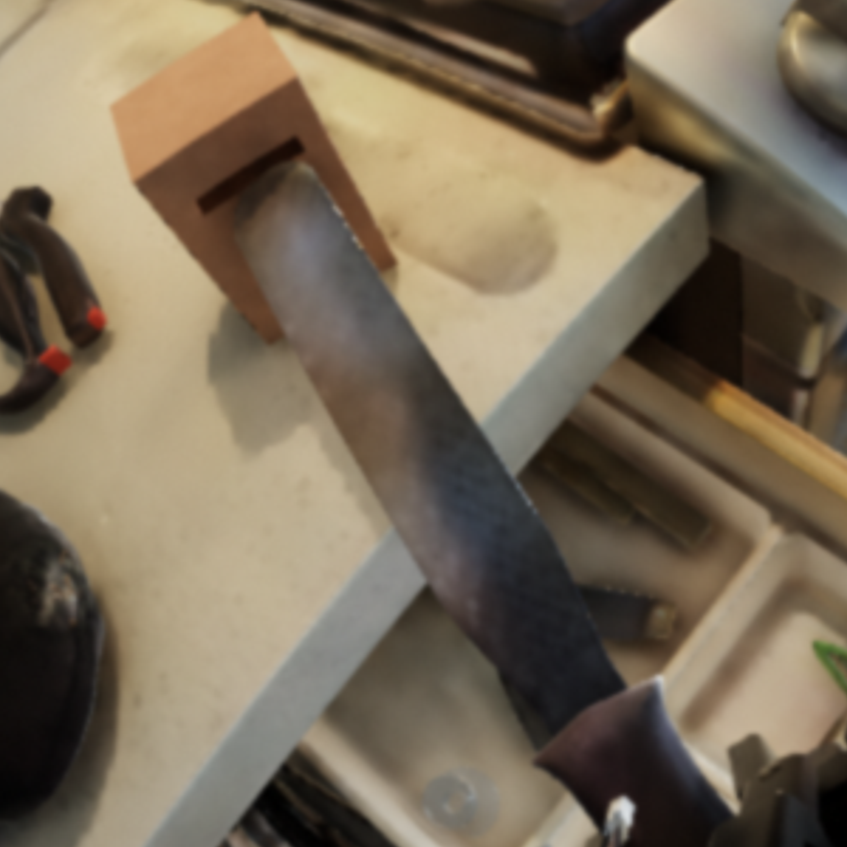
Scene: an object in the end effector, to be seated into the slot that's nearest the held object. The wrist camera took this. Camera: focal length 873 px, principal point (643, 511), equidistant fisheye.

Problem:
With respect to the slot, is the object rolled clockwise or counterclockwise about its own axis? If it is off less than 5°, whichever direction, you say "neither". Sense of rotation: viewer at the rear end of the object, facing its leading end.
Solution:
counterclockwise
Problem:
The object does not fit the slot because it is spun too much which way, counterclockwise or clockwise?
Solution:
counterclockwise
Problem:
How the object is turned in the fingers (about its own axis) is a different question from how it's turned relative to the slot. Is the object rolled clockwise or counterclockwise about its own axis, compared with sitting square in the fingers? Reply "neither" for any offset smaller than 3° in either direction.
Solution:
counterclockwise
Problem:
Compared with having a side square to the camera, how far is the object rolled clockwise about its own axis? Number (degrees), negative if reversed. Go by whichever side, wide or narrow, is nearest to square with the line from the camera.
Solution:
-16
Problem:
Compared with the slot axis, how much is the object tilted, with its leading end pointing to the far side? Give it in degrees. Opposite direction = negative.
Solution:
-11
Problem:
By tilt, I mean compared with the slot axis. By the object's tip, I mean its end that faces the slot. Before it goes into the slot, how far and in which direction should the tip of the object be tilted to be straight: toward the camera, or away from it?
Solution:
11° away from the camera
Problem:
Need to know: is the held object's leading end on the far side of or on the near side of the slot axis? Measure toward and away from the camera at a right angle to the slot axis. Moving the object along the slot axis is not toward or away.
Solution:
far side
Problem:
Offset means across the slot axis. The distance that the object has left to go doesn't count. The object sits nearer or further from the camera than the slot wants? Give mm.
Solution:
Further, 1 mm.
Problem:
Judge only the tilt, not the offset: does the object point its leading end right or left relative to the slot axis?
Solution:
left
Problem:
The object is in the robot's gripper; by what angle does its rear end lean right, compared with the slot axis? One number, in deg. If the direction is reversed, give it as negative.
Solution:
3
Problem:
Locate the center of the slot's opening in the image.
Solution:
(248, 175)
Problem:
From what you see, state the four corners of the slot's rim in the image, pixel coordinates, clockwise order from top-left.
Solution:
(190, 202), (296, 133), (306, 150), (202, 217)
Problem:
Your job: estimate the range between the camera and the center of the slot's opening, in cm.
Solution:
23.5 cm
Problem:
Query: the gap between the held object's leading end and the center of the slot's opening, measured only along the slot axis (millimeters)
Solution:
2
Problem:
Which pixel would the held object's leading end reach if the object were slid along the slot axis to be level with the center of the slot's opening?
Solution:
(256, 175)
